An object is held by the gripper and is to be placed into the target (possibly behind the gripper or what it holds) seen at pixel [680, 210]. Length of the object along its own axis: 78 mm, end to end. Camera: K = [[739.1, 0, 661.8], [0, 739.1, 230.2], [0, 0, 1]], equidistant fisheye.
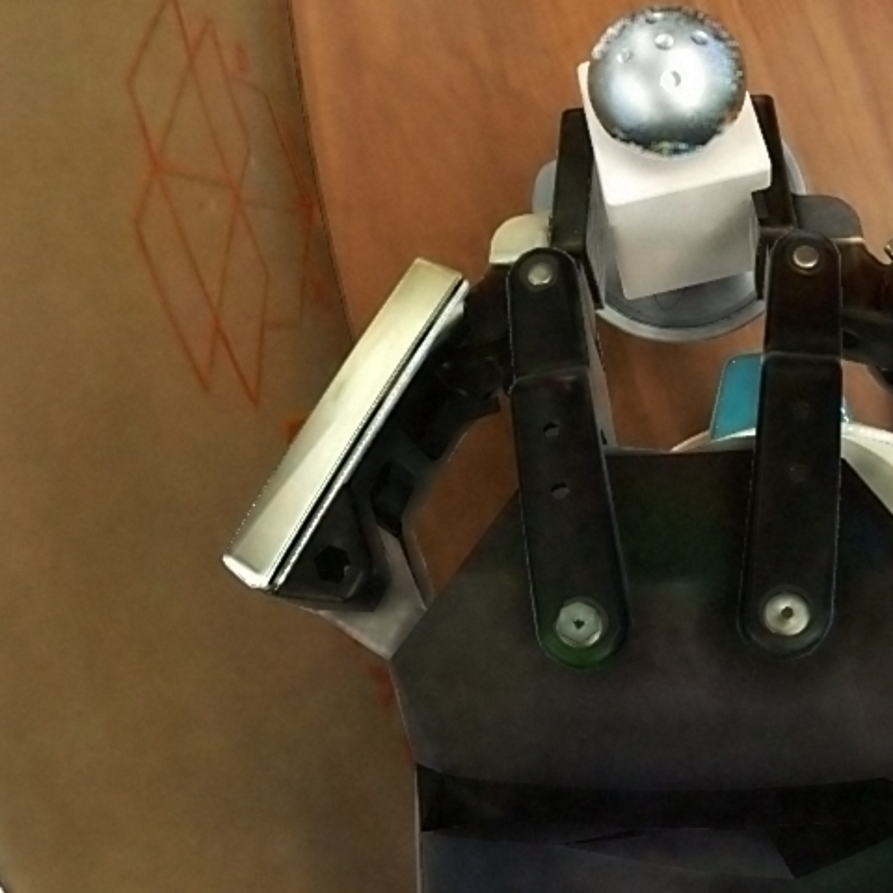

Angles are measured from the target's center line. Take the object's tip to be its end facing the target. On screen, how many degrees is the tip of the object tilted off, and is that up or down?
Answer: 9°, down
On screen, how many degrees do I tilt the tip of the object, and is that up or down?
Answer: 9°, up
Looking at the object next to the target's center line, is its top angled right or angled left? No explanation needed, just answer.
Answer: left
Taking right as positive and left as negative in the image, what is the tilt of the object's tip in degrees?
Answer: 2°
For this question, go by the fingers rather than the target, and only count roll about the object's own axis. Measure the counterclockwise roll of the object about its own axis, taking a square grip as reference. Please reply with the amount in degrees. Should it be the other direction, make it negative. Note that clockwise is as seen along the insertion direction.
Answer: 10
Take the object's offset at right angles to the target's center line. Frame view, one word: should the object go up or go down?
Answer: up
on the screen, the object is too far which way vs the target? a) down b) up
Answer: a
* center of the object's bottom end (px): (680, 218)
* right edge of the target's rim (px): (797, 210)
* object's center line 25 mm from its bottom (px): (676, 179)
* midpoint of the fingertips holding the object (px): (669, 132)
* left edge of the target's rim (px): (562, 211)
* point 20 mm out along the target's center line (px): (680, 193)
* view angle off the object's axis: 19°
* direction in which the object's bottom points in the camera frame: [0.06, 0.31, 0.95]
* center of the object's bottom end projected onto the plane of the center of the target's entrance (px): (680, 221)
